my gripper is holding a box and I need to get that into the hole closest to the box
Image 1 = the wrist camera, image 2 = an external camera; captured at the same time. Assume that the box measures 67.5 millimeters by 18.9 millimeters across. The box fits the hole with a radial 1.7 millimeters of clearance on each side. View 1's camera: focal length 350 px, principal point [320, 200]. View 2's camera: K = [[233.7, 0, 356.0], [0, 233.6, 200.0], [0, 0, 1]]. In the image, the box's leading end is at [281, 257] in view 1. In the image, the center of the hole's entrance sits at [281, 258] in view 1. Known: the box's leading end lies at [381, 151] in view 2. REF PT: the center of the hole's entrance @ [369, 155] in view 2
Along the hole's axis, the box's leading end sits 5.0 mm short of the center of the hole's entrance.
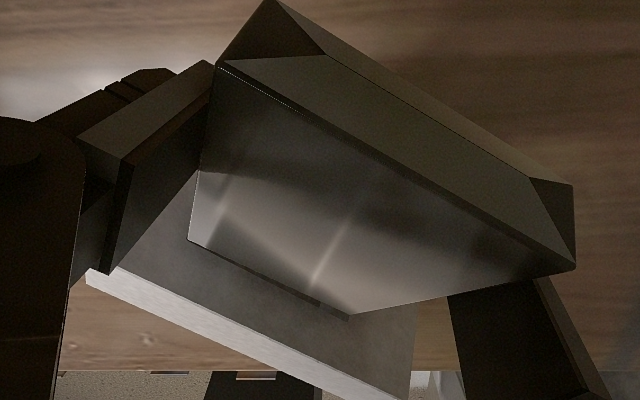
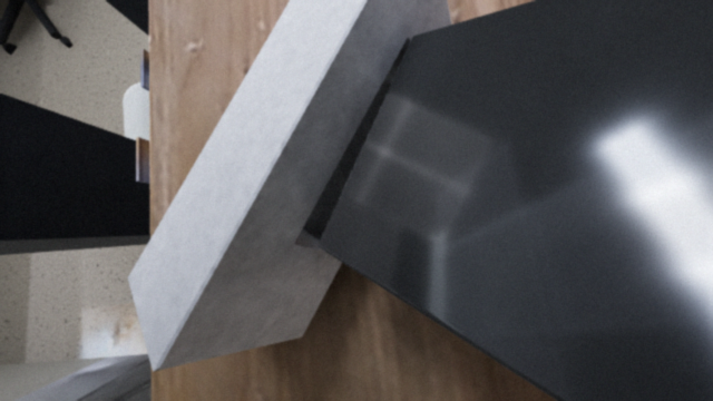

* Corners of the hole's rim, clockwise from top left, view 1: [213, 193], [359, 274], [347, 322], [185, 239]
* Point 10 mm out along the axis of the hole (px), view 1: [292, 250]
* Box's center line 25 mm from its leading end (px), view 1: [302, 239]
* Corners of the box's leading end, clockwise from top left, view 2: [409, 35], [432, 80], [355, 256], [313, 244]
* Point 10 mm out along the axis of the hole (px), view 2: [394, 163]
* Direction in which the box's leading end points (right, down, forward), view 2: [-0.69, -0.23, 0.69]
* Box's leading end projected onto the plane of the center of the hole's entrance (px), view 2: [369, 147]
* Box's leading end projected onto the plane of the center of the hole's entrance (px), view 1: [276, 261]
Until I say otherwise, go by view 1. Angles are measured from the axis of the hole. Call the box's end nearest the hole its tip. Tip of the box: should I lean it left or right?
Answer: Left.
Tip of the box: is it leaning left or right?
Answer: Right.
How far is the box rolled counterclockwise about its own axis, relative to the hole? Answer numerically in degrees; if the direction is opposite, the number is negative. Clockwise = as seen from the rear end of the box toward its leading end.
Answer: 0.5
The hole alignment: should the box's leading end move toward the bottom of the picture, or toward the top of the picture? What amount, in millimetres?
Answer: 1.4 mm up
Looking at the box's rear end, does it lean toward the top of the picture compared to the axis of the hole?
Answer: No
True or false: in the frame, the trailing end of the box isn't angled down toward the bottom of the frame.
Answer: False
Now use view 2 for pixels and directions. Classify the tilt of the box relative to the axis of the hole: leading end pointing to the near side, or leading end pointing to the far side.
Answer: Far side
